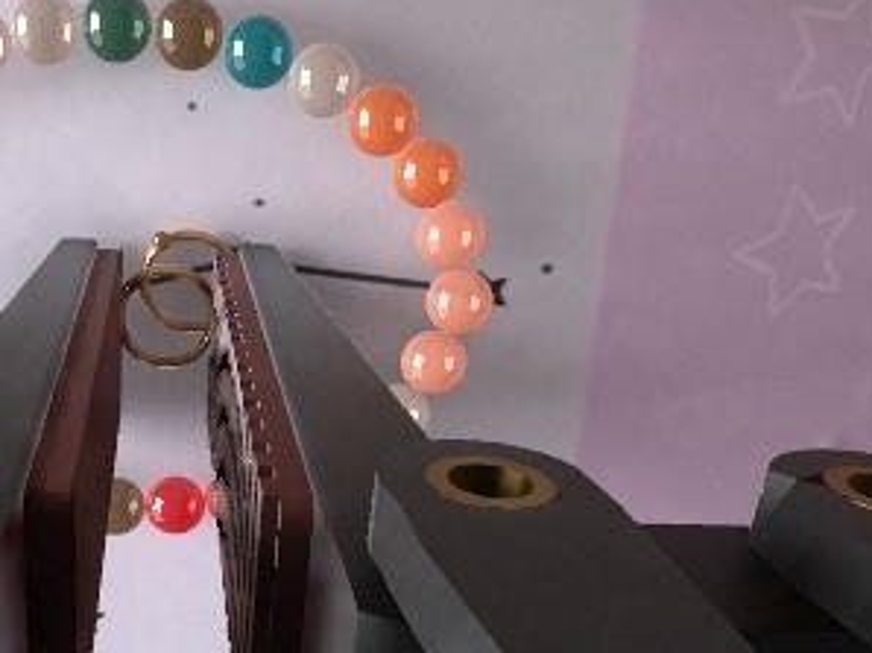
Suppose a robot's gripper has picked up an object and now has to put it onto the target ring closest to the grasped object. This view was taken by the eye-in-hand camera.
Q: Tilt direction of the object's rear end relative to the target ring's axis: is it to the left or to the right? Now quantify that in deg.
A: Unclear from this view: somewhere between 16° left and 13° right. A closer look or another angle would help.
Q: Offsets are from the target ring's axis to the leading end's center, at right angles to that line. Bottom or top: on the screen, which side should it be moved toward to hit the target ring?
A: top
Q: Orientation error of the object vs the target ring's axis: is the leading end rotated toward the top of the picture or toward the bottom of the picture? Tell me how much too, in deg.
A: Hard to tell from this view: probably between 21° up and 8° down. I'd look again from closer, or from another side.
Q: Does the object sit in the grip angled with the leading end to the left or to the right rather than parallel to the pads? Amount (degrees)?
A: Unclear from this view: somewhere between 5° left and 30° right. A closer look or another angle would help.
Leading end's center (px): (169, 313)
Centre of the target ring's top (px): (188, 281)
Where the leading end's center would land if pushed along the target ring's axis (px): (170, 309)
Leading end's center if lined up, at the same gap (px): (187, 284)
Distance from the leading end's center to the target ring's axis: 4.2 mm
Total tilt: 4°
